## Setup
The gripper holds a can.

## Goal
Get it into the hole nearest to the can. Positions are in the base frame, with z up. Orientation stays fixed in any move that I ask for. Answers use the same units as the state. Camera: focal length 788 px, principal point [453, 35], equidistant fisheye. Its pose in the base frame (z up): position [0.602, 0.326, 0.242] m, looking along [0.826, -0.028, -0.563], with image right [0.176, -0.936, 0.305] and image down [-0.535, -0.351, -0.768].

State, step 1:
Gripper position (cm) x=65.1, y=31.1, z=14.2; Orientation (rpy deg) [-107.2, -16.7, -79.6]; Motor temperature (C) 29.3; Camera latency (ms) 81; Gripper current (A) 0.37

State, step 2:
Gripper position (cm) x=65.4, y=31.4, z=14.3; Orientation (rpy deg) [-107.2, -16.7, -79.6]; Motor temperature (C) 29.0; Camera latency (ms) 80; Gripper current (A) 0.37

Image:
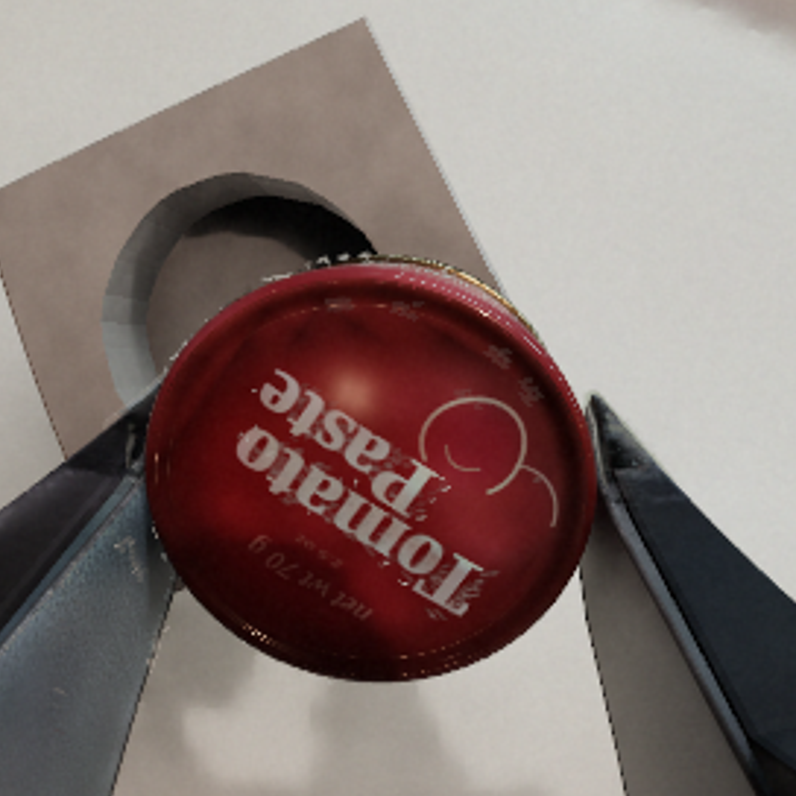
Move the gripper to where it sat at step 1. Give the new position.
x=65.1, y=31.1, z=14.2

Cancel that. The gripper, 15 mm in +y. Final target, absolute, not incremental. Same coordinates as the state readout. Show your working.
Now at x=65.4, y=31.4, z=14.3
Move by x=0.0, y=1.5, z=0.0
x: 65.4 + 0.0 = 65.4
y: 31.4 + 1.5 = 32.9
z: 14.3 + 0.0 = 14.3
Answer: x=65.4, y=32.9, z=14.3
